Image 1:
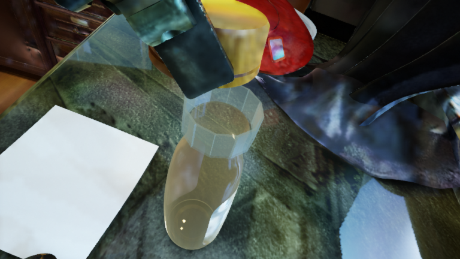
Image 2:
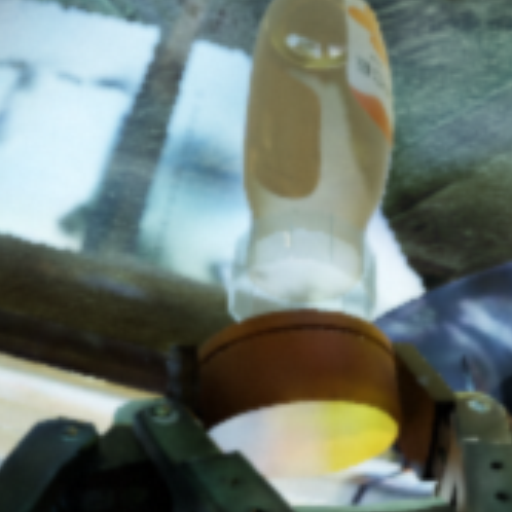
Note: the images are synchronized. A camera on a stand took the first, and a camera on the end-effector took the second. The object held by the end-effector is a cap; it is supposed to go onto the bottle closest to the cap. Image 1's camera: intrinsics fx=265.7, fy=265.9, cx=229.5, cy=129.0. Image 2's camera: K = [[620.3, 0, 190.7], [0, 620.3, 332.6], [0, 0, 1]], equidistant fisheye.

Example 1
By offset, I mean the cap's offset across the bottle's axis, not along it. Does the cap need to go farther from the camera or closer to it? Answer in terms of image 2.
Farther from the camera, by 16 mm.
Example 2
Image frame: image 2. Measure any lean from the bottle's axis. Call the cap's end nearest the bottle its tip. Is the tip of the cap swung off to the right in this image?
No.
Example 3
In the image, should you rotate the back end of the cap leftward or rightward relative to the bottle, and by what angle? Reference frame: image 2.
Leftward, 10°
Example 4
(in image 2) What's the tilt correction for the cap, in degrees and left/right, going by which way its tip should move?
10° right
